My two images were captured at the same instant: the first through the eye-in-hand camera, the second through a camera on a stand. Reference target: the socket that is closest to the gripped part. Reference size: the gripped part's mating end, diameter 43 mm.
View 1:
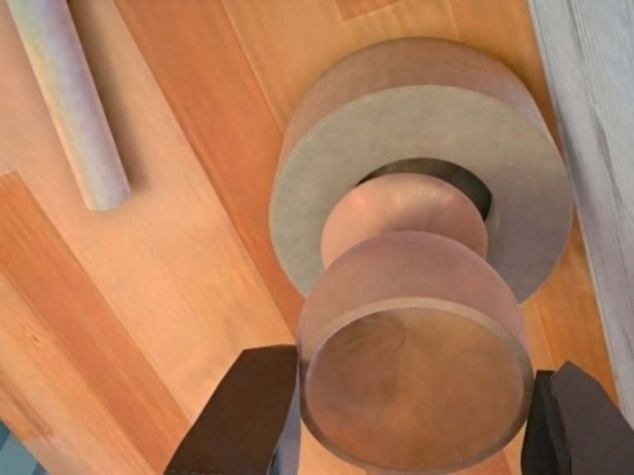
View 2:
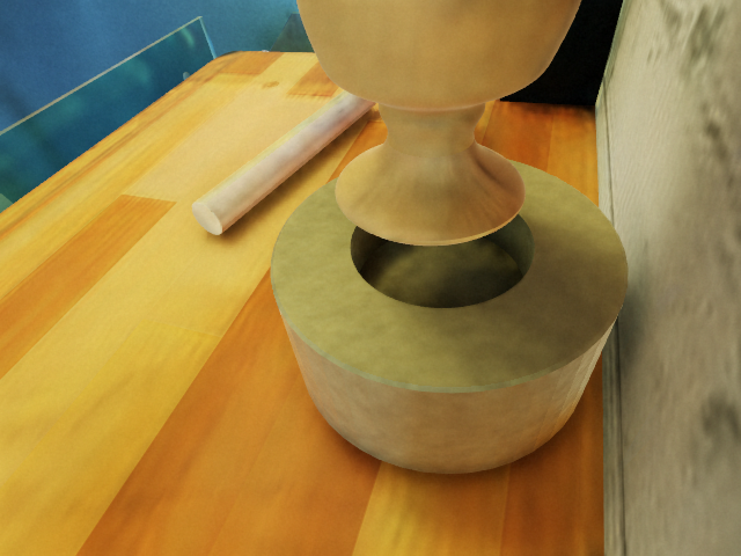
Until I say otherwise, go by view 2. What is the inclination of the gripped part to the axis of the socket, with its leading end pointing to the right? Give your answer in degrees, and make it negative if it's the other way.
-1.8
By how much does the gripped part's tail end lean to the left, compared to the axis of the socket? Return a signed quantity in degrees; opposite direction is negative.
-1.8
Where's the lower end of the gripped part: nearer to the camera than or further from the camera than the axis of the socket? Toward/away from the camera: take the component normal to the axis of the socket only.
further
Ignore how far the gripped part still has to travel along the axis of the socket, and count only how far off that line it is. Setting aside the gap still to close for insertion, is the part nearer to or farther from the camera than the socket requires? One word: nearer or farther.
farther
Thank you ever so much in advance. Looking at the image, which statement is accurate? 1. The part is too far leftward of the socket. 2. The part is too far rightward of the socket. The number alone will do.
1
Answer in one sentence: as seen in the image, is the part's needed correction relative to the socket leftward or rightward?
Its needed correction is rightward.
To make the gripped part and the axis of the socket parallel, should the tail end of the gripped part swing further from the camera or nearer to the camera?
nearer
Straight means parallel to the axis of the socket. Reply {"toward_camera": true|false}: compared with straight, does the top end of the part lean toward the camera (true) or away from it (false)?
{"toward_camera": false}
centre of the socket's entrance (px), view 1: (418, 228)
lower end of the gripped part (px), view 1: (402, 244)
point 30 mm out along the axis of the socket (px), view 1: (424, 295)
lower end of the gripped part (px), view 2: (428, 193)
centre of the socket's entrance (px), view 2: (439, 239)
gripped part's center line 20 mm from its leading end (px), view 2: (431, 108)
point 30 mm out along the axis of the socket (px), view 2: (442, 123)
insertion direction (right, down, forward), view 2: [0.09, 0.70, 0.71]
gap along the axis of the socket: 11 mm
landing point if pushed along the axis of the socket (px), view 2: (428, 228)
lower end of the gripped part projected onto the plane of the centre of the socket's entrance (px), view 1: (401, 222)
